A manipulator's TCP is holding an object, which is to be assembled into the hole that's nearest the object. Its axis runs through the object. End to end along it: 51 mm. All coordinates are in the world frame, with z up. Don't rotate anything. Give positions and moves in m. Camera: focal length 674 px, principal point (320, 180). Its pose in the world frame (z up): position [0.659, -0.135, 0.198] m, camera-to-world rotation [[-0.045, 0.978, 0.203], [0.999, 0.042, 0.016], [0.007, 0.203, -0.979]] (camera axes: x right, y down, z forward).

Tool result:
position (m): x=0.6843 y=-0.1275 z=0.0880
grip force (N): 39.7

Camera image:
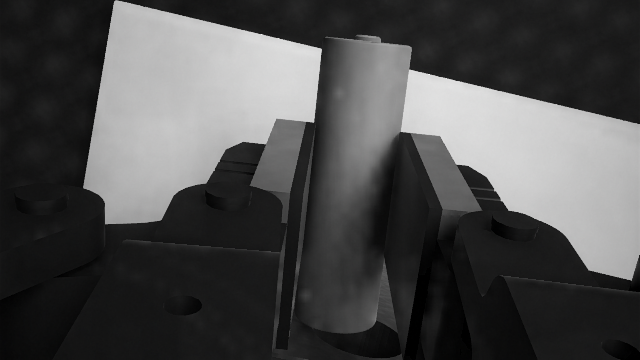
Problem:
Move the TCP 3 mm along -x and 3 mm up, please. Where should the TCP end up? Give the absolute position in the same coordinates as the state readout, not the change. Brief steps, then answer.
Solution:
Now at x=0.6843 y=-0.1275 z=0.0880
Move by x=-0.0030 y=0.0000 z=0.0030
x: 0.6843 - 0.0030 = 0.6813
y: -0.1275 + 0.0000 = -0.1275
z: 0.0880 + 0.0030 = 0.0910
Answer: x=0.6813 y=-0.1275 z=0.0910
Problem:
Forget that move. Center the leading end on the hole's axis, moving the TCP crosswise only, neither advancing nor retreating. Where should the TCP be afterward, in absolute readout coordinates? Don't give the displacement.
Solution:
x=0.6851 y=-0.1228 z=0.0888
